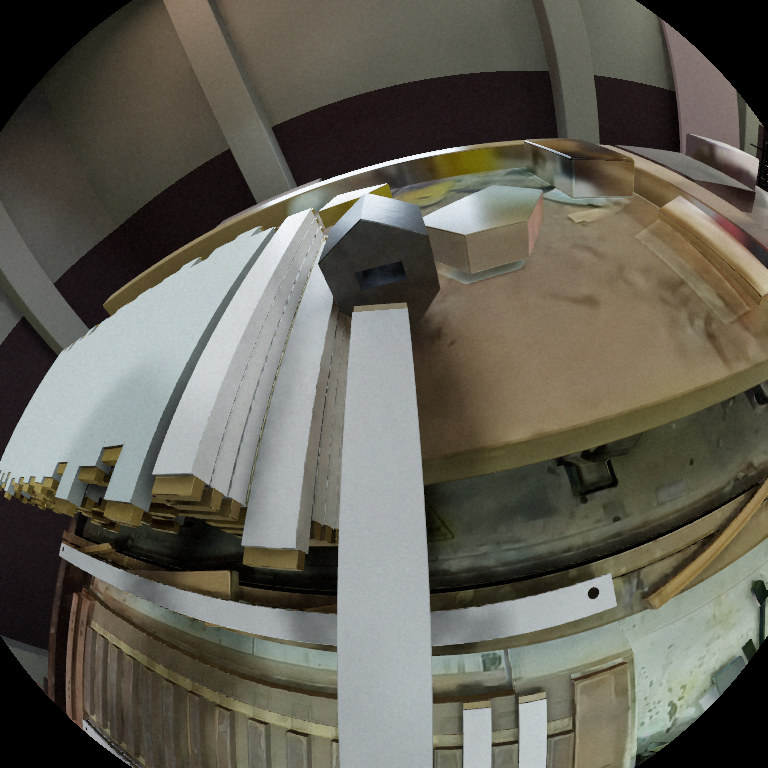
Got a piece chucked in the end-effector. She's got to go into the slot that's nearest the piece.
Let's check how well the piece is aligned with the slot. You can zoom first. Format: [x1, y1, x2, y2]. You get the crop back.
[270, 190, 570, 490]
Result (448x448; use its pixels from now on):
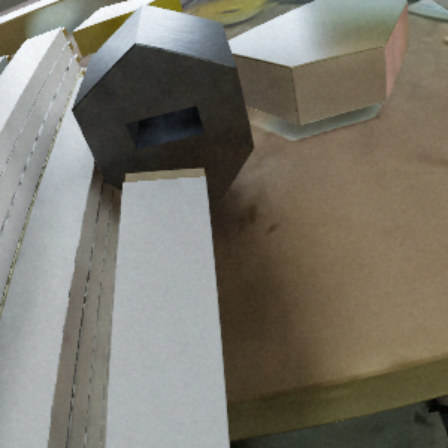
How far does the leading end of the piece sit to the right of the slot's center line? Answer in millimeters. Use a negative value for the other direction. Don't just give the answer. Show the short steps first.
Leading end at (165, 176), slot at (165, 128)
Gap along the axis ≈ 27.6 mm
Pushed straight in, it lands at (165, 128)
Its miss has a component of 0.2 px right
Scale that way ≈ 3.01 px/mm
Offset = 0.2 / 3.01 = 0.1 mm
Answer: 0.1
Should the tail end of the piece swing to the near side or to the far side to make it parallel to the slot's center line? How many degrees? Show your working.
If it were straight, the piece would be seen about 36° from end-on
It's seen about 40° from end-on
Its tail end leans 40 - 36 = 4° to the far side, so its leading end points to the near side
Answer: near side, 4 degrees
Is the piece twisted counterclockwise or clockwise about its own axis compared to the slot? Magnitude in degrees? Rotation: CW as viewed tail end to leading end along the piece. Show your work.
Across its leading end, its midline runs from (126, 179) to (204, 173)
Matched to the slot, that would run from (128, 185) to (203, 167)
So it's rolled about 11° clockwise
Answer: clockwise, 11 degrees
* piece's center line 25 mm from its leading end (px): (166, 240)
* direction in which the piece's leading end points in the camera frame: [-0.01, -0.80, 0.60]
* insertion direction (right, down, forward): [-0.01, -0.76, 0.65]
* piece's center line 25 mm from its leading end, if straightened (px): (165, 235)
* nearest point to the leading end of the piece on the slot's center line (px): (165, 175)
